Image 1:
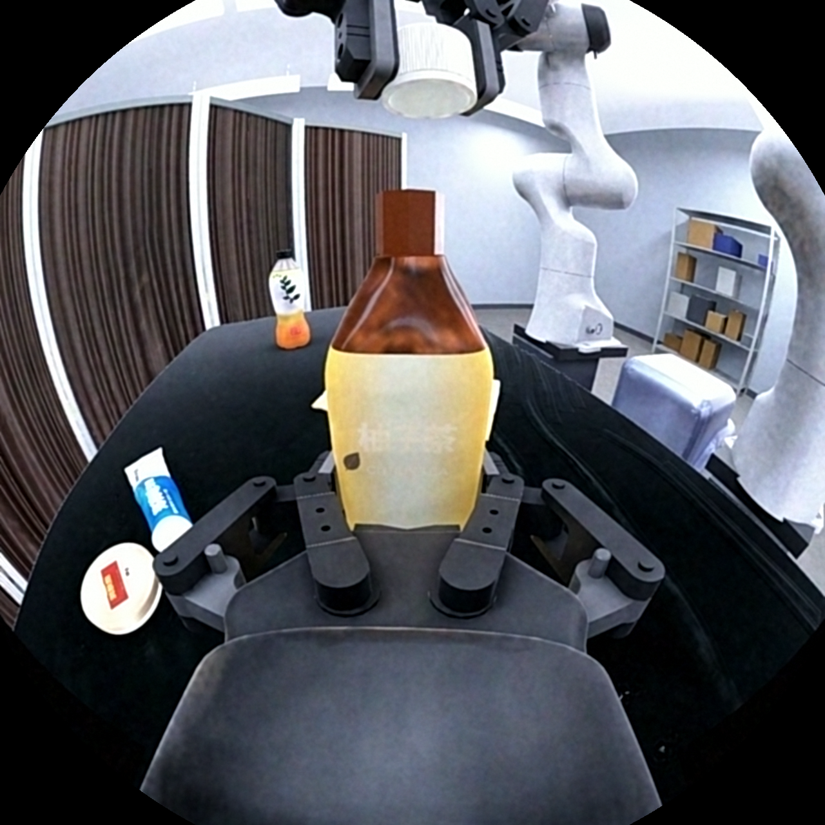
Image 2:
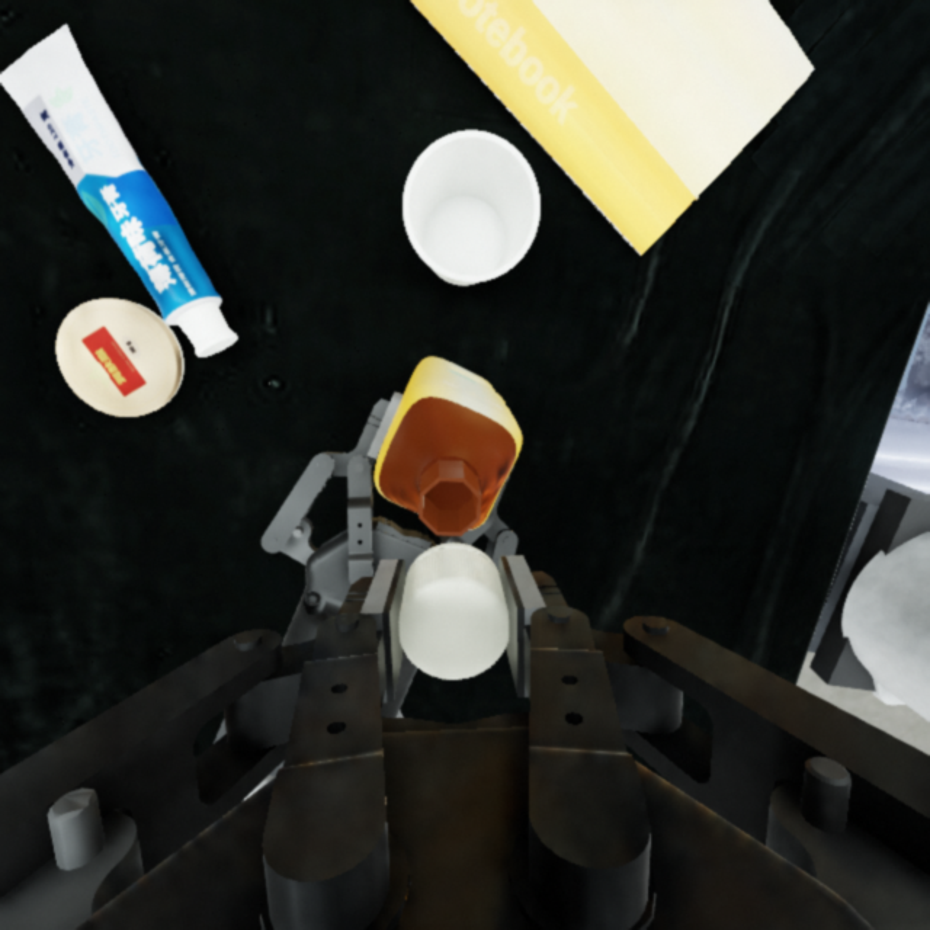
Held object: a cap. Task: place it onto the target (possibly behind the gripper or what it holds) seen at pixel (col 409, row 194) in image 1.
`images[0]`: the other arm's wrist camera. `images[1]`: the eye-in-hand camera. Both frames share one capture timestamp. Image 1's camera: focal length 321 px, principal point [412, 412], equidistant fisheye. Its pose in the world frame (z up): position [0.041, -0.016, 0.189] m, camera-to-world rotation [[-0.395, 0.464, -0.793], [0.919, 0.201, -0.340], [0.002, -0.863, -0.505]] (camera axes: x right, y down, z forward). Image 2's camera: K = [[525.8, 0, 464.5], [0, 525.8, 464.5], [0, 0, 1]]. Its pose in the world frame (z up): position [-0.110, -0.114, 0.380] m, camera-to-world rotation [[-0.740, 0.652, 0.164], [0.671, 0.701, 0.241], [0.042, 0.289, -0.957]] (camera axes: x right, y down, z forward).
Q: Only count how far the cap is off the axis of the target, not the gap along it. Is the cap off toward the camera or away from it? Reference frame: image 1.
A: toward

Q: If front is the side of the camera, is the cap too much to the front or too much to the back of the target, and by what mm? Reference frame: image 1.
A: Too much to the front, 12.3 mm.

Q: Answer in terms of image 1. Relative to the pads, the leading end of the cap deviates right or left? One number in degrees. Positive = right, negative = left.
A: -0.3

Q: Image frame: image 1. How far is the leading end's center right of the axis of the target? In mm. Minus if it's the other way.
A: 6.3

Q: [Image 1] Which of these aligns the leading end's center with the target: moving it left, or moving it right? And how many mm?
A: 6.3 mm left

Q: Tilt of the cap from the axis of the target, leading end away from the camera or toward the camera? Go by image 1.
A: toward

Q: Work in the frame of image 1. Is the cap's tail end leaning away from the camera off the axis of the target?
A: yes

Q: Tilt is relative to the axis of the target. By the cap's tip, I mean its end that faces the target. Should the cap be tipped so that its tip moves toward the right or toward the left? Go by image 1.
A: Its tip should move toward the left.

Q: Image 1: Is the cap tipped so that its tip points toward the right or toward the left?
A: Its tip points toward the right.

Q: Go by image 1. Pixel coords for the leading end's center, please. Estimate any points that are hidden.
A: [429, 100]

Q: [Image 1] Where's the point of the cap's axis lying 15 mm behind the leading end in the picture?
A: [427, 66]

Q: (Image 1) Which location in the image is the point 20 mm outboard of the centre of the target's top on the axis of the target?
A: [409, 142]

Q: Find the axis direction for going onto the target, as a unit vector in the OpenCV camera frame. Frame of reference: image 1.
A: [0.00, 0.86, 0.51]

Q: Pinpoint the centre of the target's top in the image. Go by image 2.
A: [449, 507]

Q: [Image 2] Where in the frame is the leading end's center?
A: [453, 588]

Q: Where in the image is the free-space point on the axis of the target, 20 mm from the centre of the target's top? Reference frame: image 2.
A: [450, 530]

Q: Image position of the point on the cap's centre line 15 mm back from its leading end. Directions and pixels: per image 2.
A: [453, 612]

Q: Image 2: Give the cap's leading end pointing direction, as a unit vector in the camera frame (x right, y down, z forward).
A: [-0.04, -0.20, 0.98]

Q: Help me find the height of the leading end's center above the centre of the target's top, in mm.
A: 31.6

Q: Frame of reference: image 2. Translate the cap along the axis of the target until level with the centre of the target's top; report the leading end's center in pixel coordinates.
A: [451, 543]

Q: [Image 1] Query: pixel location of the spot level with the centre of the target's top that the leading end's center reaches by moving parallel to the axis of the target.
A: [429, 188]
